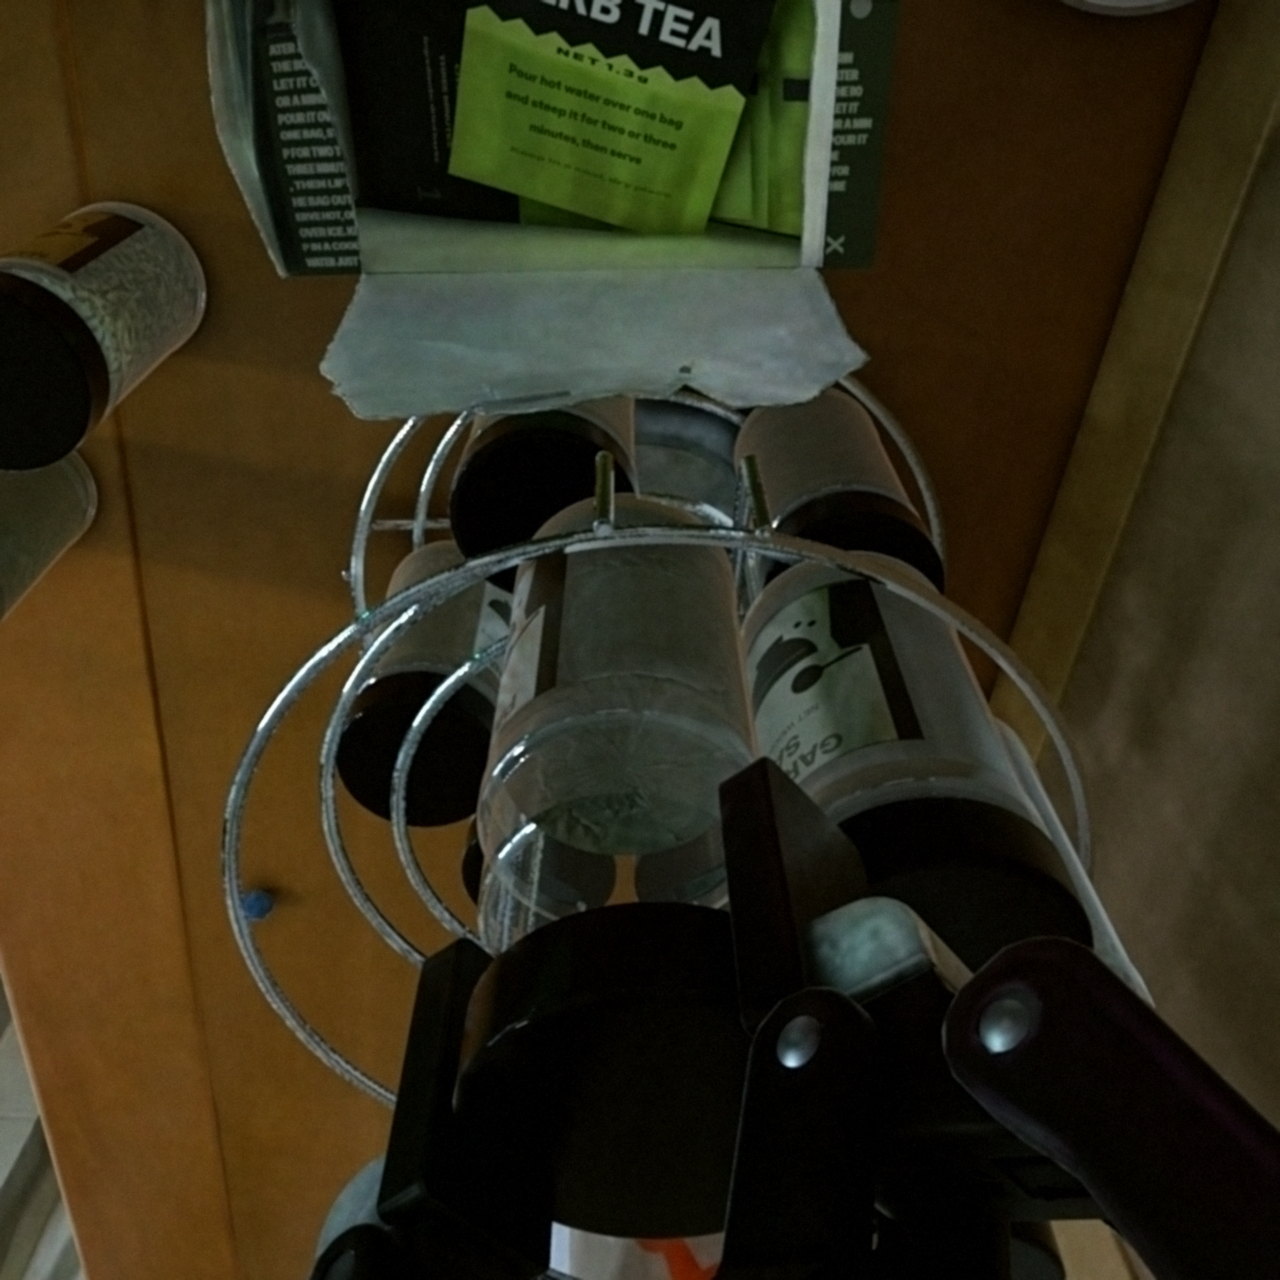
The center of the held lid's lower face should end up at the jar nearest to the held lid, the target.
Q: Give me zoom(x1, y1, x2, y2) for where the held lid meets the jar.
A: zoom(240, 540, 980, 1280)
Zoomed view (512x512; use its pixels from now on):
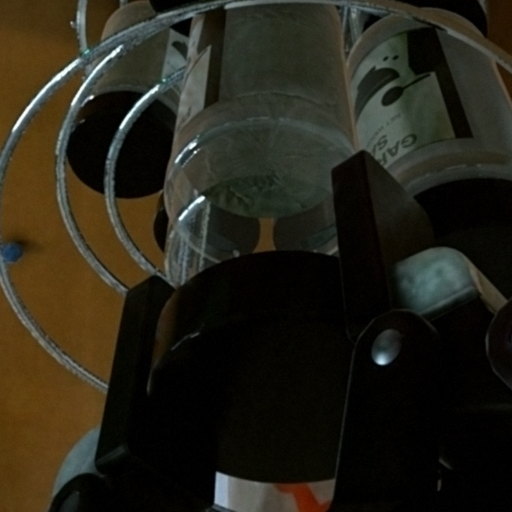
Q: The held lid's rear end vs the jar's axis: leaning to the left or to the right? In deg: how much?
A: 1.0° left
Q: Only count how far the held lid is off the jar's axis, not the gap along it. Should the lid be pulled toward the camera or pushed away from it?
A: pushed
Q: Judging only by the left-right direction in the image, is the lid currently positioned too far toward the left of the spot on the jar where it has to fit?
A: No
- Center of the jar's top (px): (266, 203)
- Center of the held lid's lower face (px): (286, 342)
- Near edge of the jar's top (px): (264, 120)
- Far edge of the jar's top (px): (267, 275)
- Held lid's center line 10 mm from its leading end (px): (286, 393)
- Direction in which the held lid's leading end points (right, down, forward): [0.01, -0.54, 0.84]
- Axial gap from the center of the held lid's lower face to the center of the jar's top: 38 mm
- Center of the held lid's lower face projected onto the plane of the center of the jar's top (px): (283, 194)
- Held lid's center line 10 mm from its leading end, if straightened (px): (288, 393)
